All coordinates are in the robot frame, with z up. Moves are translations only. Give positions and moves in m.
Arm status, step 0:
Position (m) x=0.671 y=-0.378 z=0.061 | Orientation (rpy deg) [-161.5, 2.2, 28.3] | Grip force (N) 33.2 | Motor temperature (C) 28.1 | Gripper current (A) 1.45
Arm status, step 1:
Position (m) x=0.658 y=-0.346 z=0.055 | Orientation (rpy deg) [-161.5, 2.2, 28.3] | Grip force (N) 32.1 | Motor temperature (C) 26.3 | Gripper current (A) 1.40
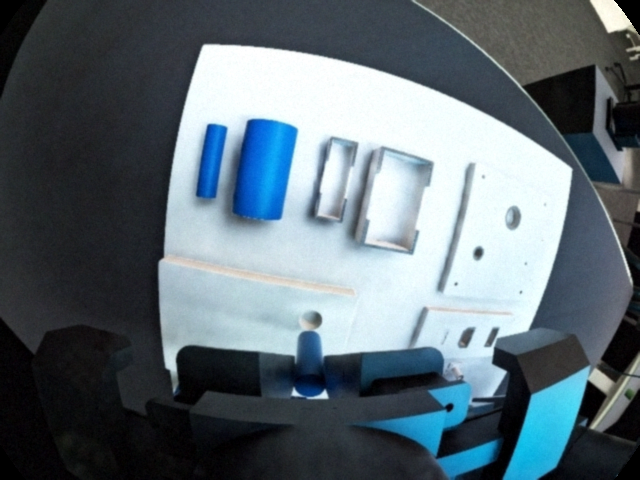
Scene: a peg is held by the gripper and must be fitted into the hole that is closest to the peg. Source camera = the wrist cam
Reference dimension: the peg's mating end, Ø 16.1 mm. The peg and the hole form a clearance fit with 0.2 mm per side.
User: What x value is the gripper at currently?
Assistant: 0.658
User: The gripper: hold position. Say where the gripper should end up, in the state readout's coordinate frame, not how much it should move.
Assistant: x=0.658 y=-0.346 z=0.055
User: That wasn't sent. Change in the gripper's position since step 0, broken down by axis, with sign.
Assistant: x=-0.013 y=0.032 z=-0.006
